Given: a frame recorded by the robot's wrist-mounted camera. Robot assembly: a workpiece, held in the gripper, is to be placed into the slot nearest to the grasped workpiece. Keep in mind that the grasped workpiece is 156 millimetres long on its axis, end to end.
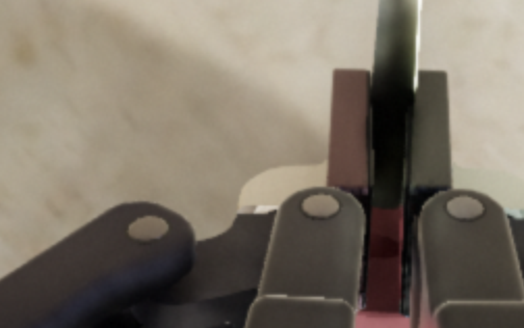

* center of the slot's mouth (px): (369, 245)
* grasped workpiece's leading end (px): (385, 207)
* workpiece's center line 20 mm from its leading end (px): (393, 97)
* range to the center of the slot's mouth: 19.5 cm
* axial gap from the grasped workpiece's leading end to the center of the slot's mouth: 9.4 mm
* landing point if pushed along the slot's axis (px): (381, 253)
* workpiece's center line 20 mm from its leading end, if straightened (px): (393, 104)
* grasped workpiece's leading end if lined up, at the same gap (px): (372, 200)
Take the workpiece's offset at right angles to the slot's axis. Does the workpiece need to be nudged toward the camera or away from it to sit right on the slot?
Away from it
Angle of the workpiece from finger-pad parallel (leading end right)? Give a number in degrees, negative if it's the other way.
-1
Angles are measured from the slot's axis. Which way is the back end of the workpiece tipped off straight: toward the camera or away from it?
The back end is tipped away from the camera.
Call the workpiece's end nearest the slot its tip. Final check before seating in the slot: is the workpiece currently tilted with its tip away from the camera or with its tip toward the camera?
It is tilted with its tip 6° toward the camera.
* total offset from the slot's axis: 2.7 mm
